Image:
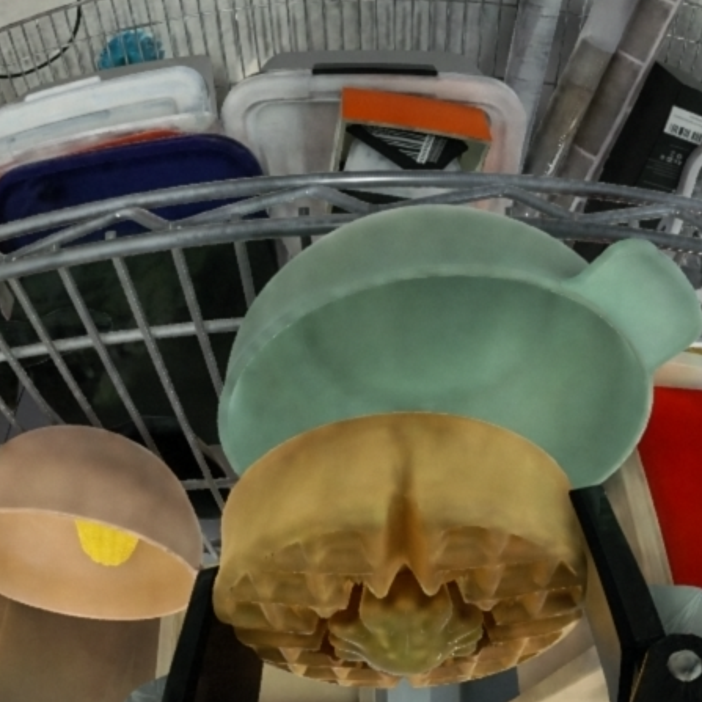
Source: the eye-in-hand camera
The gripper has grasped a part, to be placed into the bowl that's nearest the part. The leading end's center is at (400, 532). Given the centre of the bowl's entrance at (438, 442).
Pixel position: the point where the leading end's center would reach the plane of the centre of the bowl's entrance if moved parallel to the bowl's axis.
(391, 396)

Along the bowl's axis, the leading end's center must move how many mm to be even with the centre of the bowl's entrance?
37 mm

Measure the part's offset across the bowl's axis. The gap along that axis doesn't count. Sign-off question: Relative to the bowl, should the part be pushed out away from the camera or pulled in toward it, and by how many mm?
Out away from the camera, 21 mm

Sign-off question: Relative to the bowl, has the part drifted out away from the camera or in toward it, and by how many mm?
In toward the camera, 21 mm

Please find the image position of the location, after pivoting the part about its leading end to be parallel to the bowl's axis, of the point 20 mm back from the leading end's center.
(406, 624)

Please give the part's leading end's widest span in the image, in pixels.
344

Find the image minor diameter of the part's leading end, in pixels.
205

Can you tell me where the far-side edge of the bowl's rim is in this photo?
(442, 535)

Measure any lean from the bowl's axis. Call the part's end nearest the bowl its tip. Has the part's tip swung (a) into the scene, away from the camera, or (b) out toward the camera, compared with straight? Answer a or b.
a

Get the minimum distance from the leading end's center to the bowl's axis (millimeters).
24
